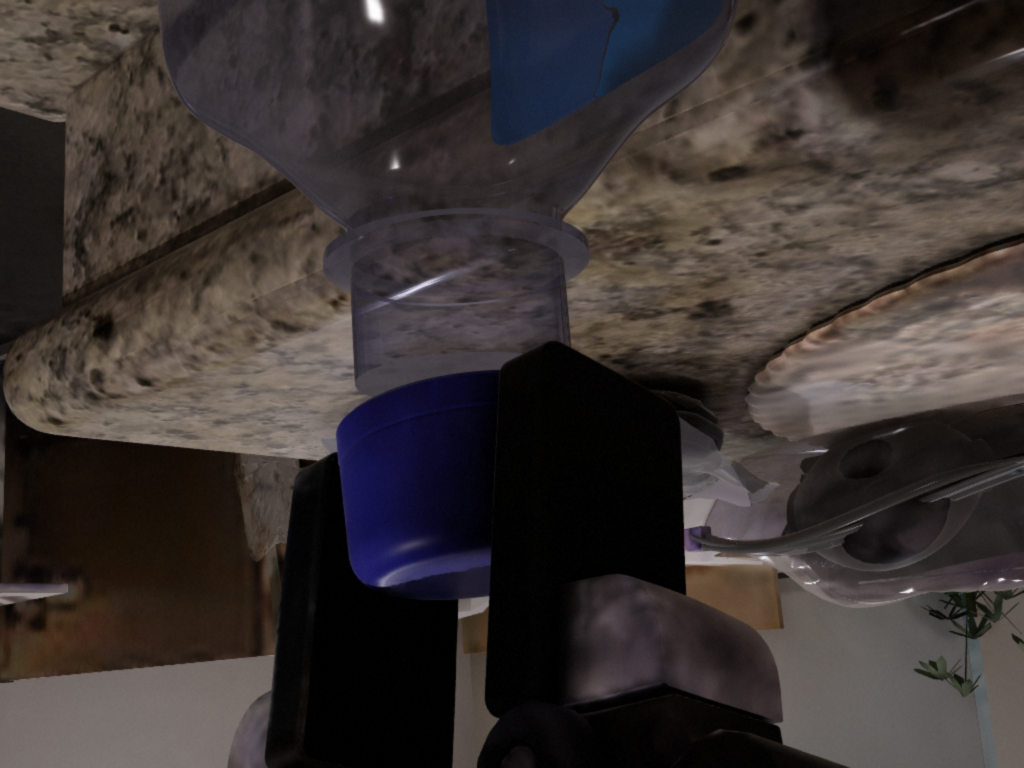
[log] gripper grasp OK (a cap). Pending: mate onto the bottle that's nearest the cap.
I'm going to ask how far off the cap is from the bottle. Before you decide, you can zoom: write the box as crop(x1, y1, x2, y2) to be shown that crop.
crop(260, 240, 690, 670)
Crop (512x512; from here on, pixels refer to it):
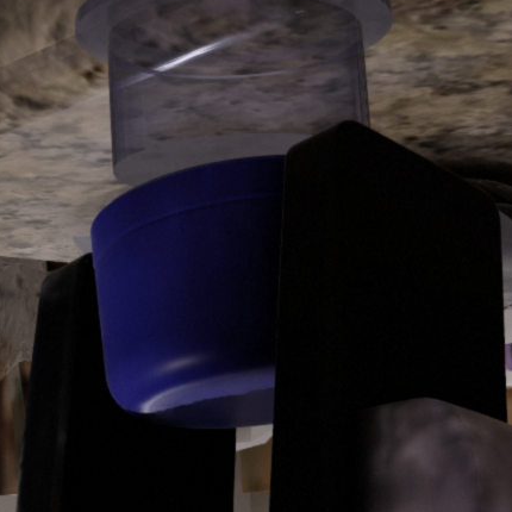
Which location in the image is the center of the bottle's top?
(243, 167)
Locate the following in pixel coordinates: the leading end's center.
(248, 214)
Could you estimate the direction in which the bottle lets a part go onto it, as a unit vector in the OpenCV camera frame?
[-0.07, -0.97, 0.23]
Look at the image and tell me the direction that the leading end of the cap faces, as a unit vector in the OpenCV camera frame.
[-0.13, -0.92, 0.37]
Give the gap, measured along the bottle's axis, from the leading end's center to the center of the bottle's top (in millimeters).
5 mm
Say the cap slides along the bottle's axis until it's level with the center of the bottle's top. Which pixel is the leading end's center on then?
(245, 166)
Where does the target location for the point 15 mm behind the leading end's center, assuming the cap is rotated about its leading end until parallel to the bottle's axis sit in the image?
(257, 367)
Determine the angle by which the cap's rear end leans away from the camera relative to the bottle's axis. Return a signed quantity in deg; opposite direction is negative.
-8
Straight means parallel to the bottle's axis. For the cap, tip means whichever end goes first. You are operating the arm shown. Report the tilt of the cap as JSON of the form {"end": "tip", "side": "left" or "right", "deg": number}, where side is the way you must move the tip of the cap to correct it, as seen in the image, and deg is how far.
{"end": "tip", "side": "right", "deg": 4}
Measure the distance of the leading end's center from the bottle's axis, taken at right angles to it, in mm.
1 mm
